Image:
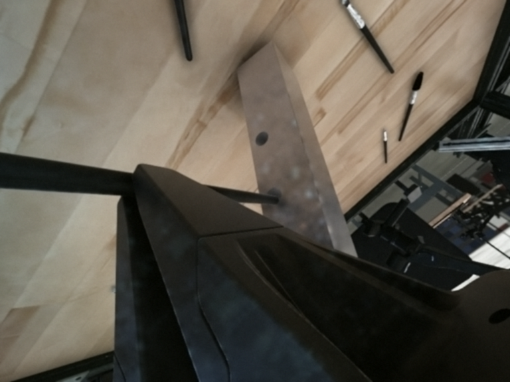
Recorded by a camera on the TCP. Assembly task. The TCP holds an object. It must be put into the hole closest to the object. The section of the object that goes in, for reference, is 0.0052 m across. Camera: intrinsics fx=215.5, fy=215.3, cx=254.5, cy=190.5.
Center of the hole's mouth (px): (273, 196)
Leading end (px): (277, 200)
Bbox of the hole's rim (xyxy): [266, 187, 281, 204]
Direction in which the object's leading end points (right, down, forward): [0.56, 0.09, 0.82]
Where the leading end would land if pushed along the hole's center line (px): (277, 200)

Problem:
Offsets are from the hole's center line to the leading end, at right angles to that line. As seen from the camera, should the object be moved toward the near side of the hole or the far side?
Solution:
far

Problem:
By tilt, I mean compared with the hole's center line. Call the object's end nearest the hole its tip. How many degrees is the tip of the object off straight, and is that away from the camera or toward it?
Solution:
5°, away from the camera

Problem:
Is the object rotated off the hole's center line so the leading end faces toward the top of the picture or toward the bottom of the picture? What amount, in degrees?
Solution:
8 deg up

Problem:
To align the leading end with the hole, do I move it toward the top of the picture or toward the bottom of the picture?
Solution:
Up

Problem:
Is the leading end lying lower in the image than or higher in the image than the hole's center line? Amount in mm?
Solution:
1.6 mm lower
